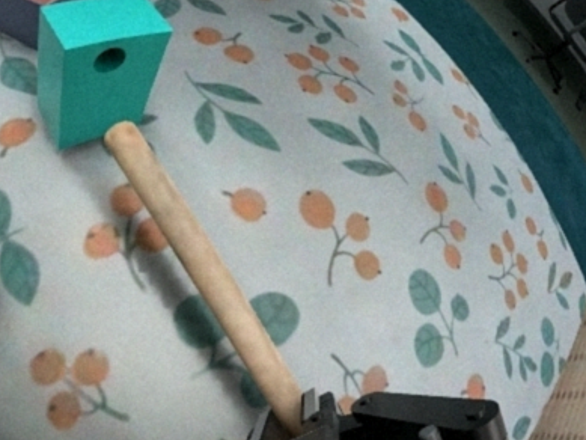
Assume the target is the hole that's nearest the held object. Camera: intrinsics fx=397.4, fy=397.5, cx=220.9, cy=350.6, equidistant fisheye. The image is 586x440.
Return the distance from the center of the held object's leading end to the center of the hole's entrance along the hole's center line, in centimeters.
3.48
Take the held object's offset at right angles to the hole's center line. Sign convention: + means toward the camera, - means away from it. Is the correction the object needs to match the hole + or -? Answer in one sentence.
The correction is +.
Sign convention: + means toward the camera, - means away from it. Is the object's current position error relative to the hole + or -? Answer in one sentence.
The error is -.
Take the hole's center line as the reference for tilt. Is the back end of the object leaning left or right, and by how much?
Right, 2°
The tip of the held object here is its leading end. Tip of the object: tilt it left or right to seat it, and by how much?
Right by 2°
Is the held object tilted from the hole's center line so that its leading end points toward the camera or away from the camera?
Toward
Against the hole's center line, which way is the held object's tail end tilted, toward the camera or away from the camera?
Away
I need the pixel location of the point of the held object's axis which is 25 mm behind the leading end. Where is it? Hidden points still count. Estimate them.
[143, 169]
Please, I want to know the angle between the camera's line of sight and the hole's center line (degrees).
48
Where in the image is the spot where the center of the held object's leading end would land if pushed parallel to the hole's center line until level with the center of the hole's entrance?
[87, 79]
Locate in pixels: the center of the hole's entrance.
[109, 60]
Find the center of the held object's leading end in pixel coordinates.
[115, 127]
